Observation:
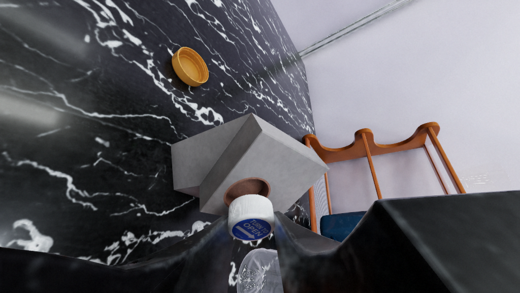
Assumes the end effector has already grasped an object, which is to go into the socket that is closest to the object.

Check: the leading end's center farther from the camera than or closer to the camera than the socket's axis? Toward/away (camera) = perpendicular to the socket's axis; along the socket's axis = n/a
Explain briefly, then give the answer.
Leading end at (250, 208), socket at (247, 195)
Gap along the axis ≈ 6.9 mm
Pushed straight in, it lands at (248, 200)
Its miss has a component of 5.4 px farther from the camera
Scale that way ≈ 0.87 px/mm
Offset = 5.4 / 0.87 = 6.2 mm
=> Farther
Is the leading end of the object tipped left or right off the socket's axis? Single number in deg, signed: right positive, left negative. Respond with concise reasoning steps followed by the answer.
Leading end at (250, 208)
10 mm back along its center line: (251, 221)
If it were straight, that would be at (254, 221)
The difference has a component of 3.1 px left
At about 1.55 px/mm, that's 3.1 / 1.55 = 2.0 mm
Its rear end leans asin(2.0 / 10) = 12° that way, so its leading end points right
=> 12
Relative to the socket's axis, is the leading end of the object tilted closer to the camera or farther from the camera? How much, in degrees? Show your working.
Leading end at (250, 208)
10 mm back along its center line: (251, 221)
If it were straight, that would be at (254, 221)
The difference has a component of 0.3 px closer to the camera
At about 0.84 px/mm, that's 0.3 / 0.84 = 0.4 mm
Its rear end leans asin(0.4 / 10) = 2° that way, so its leading end points farther from the camera
=> Farther, 2°
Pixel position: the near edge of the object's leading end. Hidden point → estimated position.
(246, 194)
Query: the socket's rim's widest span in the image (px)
45 px
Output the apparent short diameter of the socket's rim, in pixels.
28 px
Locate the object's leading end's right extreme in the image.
(272, 205)
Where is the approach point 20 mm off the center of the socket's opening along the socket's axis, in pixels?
(255, 220)
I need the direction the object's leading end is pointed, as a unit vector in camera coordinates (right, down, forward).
[-0.08, -0.57, 0.82]
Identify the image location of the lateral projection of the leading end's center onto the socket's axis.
(250, 202)
